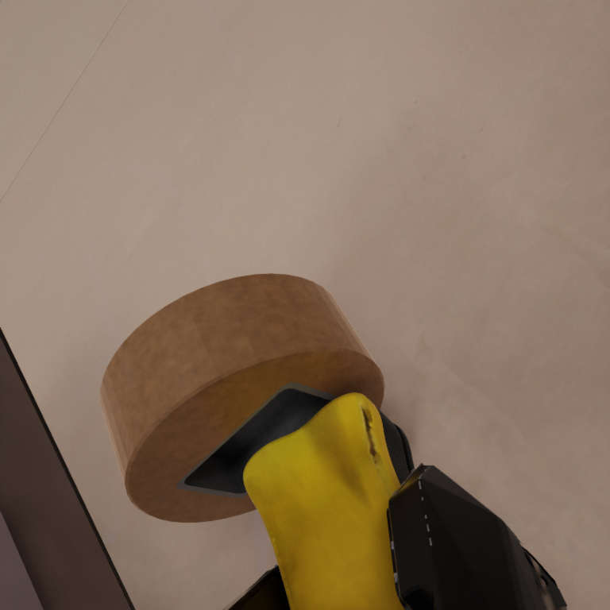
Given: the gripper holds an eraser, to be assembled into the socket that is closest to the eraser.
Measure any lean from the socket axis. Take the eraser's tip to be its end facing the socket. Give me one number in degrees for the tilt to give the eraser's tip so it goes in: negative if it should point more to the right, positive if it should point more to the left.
+5.5°
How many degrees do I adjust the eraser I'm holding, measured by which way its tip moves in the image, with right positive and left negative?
-5.5°
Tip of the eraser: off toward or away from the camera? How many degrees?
Away, 9.5°
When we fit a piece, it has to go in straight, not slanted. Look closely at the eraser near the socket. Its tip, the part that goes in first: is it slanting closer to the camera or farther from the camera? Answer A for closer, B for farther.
B
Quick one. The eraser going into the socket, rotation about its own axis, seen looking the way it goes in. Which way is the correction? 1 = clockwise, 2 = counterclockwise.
2
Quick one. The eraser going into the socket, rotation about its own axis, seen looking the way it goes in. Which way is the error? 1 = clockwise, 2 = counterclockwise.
1
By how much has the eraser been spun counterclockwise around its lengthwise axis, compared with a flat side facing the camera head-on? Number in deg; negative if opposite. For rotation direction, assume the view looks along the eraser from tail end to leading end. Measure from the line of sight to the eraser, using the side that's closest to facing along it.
+18.8
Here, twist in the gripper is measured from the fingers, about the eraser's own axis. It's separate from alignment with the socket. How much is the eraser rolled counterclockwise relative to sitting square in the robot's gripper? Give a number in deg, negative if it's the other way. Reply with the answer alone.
-2.8
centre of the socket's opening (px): (263, 444)
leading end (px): (317, 439)
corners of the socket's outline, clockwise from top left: (178, 485), (287, 385), (345, 405), (243, 494)
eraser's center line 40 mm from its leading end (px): (375, 585)
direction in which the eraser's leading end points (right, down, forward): [-0.29, -0.62, 0.73]
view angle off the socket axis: 61.4°
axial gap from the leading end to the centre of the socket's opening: 4.3 mm
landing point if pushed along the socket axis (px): (310, 425)
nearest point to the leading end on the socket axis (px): (270, 458)
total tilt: 11.0°
